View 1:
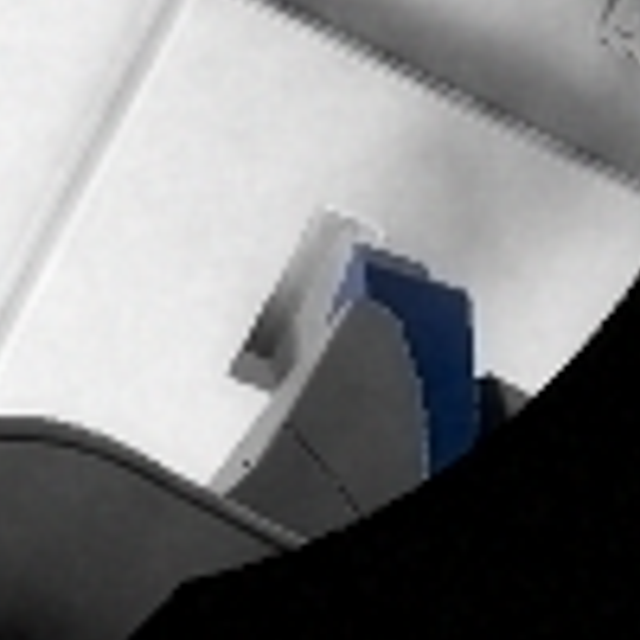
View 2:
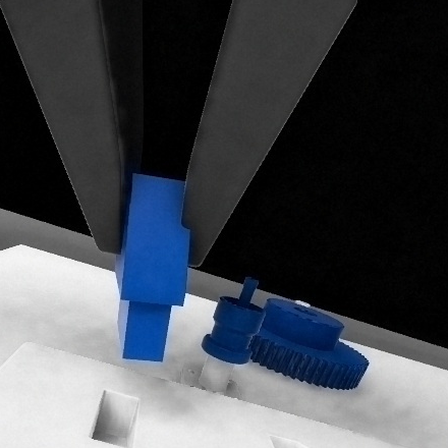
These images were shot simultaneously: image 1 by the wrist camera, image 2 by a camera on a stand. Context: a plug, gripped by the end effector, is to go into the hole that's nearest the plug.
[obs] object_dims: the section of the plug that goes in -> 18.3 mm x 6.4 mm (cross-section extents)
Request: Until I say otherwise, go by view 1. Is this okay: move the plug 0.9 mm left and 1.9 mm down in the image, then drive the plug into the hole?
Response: No. Tilt the plug's back end 8° right and 2° down in the image, pivoting on its leading end. Twist it 9° clockwise, as seen from its back end. Then make that move, and slide it straight in.
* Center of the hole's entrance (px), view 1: (306, 305)
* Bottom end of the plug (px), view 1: (355, 344)
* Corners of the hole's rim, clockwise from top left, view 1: (321, 204), (387, 234), (292, 402), (225, 375)
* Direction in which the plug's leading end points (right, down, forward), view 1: [-0.14, -0.12, 0.98]
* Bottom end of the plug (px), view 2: (137, 340)
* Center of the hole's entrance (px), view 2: (117, 415)
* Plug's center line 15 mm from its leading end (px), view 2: (149, 253)
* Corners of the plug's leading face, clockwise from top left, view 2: (117, 322), (149, 325), (162, 362), (122, 358)
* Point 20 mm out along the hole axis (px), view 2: (146, 313)
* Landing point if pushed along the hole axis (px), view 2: (117, 410)
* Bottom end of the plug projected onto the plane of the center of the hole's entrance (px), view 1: (315, 286)
